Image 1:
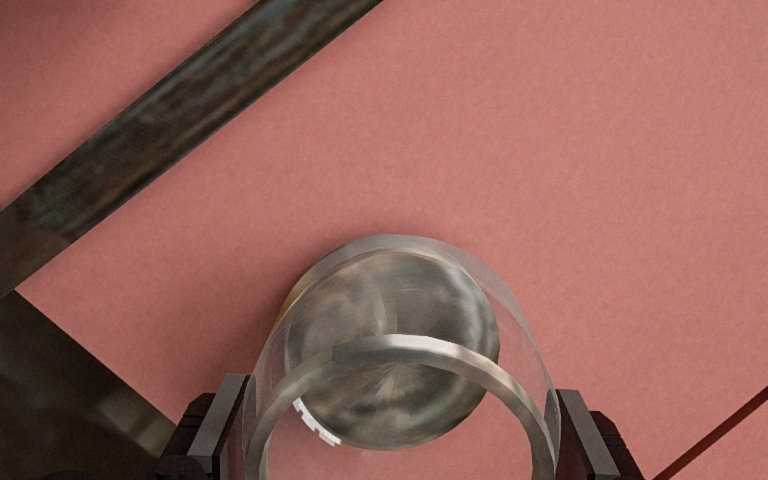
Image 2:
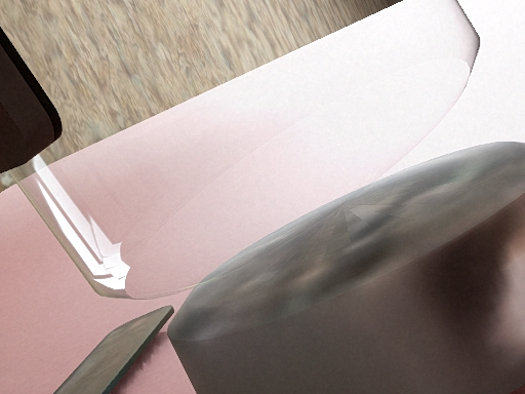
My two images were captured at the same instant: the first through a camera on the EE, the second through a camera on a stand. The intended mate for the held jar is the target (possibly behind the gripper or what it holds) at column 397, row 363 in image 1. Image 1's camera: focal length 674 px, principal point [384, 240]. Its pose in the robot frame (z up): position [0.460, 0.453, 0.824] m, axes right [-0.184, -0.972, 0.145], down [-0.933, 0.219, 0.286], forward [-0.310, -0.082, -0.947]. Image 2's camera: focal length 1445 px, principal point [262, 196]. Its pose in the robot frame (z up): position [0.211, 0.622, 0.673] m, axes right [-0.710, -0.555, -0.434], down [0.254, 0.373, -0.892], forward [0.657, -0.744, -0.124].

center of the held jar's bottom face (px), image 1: [401, 353]
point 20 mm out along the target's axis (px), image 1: [408, 395]
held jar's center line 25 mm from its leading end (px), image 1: [400, 396]
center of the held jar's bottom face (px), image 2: [293, 173]
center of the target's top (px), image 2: [341, 208]
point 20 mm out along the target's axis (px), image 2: [289, 98]
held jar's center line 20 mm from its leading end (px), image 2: [227, 75]
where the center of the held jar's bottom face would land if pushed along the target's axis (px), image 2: [313, 216]
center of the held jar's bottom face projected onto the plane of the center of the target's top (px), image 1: [396, 342]

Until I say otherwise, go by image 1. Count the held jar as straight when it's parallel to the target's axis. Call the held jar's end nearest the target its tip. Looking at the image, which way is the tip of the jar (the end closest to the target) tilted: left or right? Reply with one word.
right

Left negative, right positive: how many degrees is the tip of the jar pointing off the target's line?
10°

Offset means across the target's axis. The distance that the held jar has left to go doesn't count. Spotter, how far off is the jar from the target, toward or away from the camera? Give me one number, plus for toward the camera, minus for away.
+7.0 mm

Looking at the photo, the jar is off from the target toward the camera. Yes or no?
Yes

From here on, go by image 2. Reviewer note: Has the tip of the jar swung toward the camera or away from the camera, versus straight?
The tip has swung 7° away from the camera.
